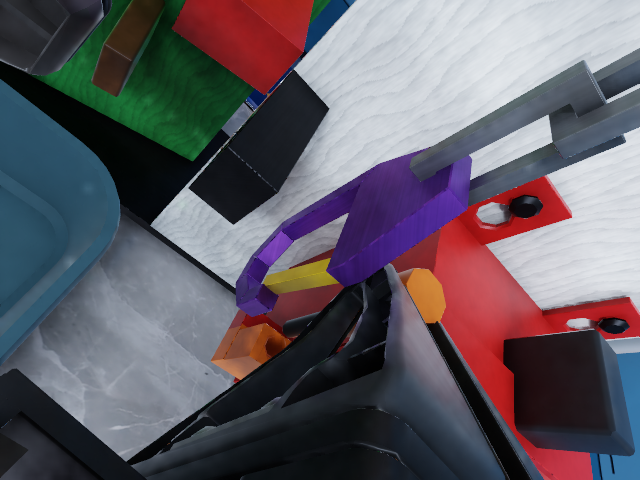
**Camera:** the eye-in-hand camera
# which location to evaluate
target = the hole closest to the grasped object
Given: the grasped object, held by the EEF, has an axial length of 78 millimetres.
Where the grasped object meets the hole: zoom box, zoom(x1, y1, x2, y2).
zoom(230, 280, 330, 380)
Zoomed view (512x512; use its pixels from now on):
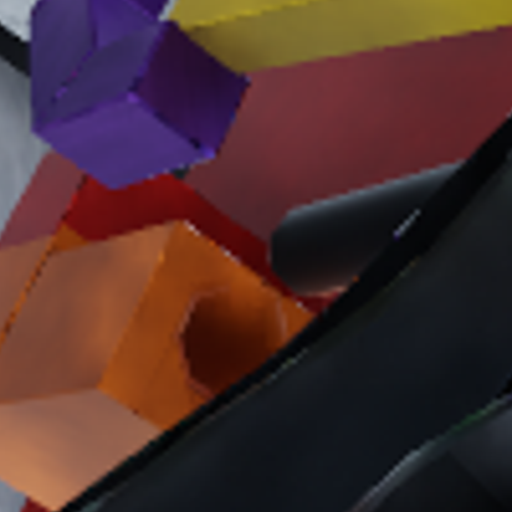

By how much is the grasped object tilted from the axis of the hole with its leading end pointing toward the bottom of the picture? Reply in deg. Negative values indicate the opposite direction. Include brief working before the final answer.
Leading end at (284, 258)
10 mm back along its center line: (345, 242)
If it were straight, that would be at (355, 240)
The difference has a component of 0.2 px toward the bottom of the picture
At about 12.6 px/mm, that's 0.2 / 12.6 = 0.0 mm
Its rear end leans asin(0.0 / 10) = 0° that way
Answer: 0

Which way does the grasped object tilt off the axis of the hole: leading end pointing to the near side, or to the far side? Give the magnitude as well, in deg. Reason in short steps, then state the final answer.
Leading end at (284, 258)
10 mm back along its center line: (345, 242)
If it were straight, that would be at (355, 240)
The difference has a component of 10.1 px to the near side
At about 9.71 px/mm, that's 10.1 / 9.71 = 1.0 mm
Its rear end leans asin(1.0 / 10) = 6° that way, so its leading end points to the far side
Answer: far side, 6°

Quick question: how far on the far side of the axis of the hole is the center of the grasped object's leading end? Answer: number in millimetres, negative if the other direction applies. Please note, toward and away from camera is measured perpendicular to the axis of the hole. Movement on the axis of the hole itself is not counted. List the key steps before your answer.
Leading end at (284, 258), hole at (233, 341)
Gap along the axis ≈ 10.1 mm
Pushed straight in, it lands at (219, 274)
Its miss has a component of 1.7 px to the near side
Scale that way ≈ 9.47 px/mm
Offset = 1.7 / 9.47 = 0.2 mm
Answer: -0.2

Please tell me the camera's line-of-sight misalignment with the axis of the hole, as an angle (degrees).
34°

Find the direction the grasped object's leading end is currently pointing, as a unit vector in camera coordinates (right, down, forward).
[-0.57, 0.31, 0.76]

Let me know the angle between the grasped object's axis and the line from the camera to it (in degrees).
30°
